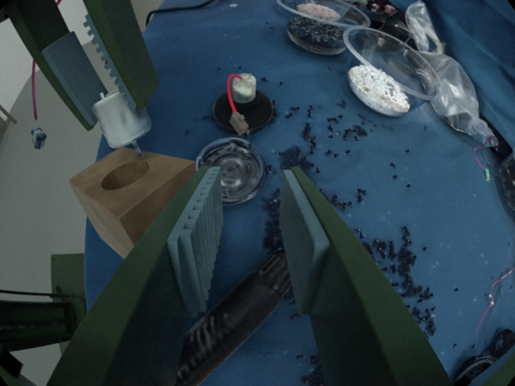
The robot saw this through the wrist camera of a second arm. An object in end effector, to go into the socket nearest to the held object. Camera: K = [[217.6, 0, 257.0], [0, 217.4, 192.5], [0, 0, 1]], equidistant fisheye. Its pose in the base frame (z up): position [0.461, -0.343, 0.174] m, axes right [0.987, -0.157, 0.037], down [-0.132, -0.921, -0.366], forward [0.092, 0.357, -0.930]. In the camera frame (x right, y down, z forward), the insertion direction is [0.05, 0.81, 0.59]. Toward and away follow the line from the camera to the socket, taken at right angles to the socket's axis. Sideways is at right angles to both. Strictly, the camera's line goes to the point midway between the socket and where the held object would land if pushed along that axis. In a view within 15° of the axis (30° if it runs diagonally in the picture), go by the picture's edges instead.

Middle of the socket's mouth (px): (124, 174)
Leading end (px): (141, 157)
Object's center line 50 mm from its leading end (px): (103, 67)
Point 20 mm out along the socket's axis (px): (111, 136)
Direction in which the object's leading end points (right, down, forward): [0.17, 0.75, 0.64]
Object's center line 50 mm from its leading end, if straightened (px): (118, 62)
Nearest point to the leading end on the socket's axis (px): (123, 170)
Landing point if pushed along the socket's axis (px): (142, 161)
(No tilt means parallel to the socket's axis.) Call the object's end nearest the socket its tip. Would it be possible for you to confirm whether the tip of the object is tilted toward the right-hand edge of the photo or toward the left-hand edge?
It is tilted toward the right-hand edge.
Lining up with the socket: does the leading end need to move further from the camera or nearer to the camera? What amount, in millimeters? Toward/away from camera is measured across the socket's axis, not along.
Nearer, 7 mm
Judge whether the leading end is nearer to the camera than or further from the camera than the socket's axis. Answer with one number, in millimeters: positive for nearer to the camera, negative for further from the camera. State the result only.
-7
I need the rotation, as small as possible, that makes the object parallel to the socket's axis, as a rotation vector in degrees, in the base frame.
[-3, 6, -4]
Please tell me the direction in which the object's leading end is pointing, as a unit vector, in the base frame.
[0.13, -0.49, -0.86]
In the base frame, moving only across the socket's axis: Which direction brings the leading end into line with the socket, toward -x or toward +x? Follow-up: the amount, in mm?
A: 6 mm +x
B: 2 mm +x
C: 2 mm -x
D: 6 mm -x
D
